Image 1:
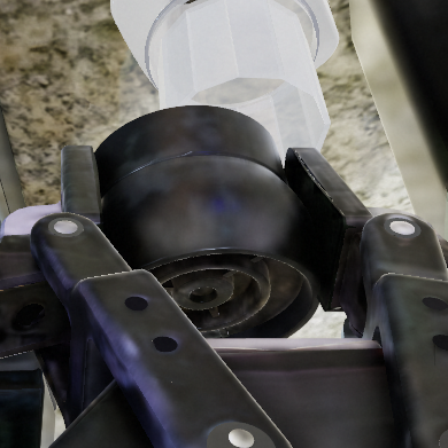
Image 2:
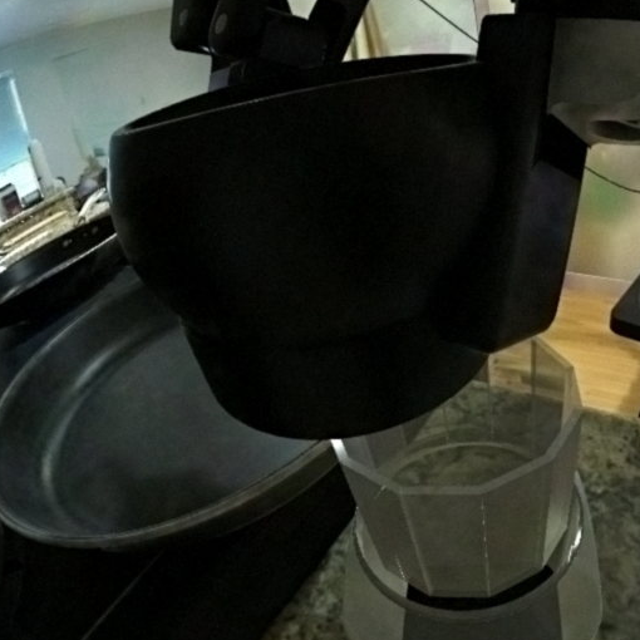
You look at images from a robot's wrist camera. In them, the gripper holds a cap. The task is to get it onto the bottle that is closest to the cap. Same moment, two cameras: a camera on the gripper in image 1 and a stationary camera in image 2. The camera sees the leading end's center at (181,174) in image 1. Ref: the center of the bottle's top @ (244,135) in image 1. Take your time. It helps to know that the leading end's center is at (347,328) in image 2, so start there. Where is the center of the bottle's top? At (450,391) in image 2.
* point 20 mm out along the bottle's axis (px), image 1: (254,195)
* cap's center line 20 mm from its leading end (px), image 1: (193,240)
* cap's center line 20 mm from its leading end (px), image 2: (322,211)
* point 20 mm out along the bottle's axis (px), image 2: (434,277)
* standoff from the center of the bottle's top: 10.2 mm
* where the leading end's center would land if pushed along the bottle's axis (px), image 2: (361,377)
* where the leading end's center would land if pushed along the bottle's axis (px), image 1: (179,144)

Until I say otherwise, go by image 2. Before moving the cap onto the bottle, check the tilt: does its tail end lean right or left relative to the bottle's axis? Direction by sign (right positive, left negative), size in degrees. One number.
2.3

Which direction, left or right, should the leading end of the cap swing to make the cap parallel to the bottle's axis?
right

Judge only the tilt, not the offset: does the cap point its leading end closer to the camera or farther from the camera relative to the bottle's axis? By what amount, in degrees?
4.3 degrees farther

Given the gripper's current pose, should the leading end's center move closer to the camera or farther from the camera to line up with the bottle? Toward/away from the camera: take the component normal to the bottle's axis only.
closer

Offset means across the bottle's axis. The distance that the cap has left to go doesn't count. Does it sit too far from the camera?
Yes.
